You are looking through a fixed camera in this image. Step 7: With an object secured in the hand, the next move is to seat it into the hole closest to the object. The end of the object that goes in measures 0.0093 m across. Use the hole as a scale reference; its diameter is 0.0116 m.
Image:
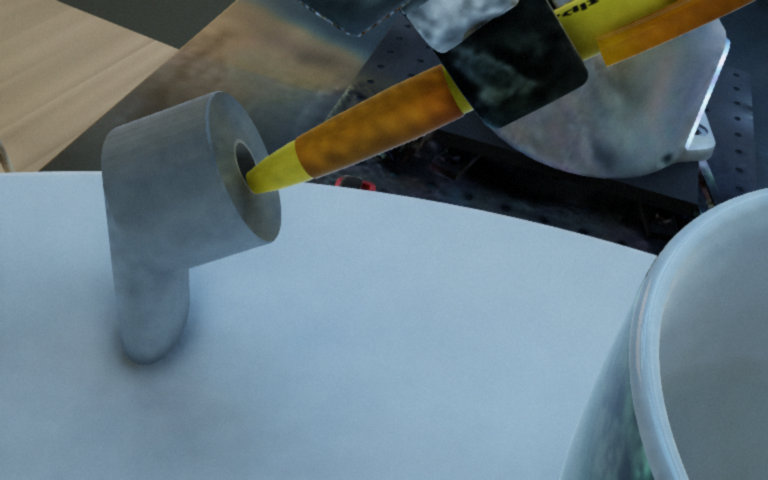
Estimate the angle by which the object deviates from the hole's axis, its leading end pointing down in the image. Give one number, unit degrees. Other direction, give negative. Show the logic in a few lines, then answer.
Leading end at [250, 184]
50 mm back along its center line: [451, 90]
If it were straight, that would be at [462, 113]
The difference has a component of 25.0 px up in the image
At about 4.8 px/mm, that's 25.0 / 4.8 = 5.2 mm
Its back end leans asin(5.2 / 50) = 6° that way, so its leading end points down in the image
Answer: 6
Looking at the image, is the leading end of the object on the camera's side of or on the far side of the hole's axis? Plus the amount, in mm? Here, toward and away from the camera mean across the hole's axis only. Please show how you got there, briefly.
Leading end at [250, 184], hole at [247, 166]
Gap along the axis ≈ 1.4 mm
Pushed straight in, it lands at [245, 185]
Its miss has a component of 8.7 px towards the camera
Scale that way ≈ 1.46 px/mm
Offset = 8.7 / 1.46 = 6.0 mm
Answer: 6.0 mm to the camera's side
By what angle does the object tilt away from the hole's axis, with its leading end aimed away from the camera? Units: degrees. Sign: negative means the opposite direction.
5
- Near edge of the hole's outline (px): [239, 169]
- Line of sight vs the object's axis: 66 degrees
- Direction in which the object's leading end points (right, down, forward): [-0.88, 0.37, 0.30]
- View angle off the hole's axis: 71 degrees
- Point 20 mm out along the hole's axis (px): [327, 139]
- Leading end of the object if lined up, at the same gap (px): [253, 164]
